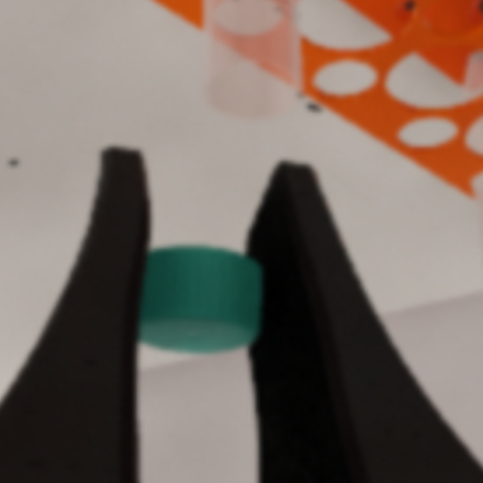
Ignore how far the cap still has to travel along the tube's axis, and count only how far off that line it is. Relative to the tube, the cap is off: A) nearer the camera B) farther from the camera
B
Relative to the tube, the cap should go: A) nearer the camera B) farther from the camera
A
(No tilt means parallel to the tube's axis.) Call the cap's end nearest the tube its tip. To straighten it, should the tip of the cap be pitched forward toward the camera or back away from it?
The tip should be pitched back away from the camera.
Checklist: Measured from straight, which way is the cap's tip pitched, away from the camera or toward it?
The tip is pitched 5° toward the camera.
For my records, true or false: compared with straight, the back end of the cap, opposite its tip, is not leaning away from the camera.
False
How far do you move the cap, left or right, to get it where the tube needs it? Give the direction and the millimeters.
8.5 mm right
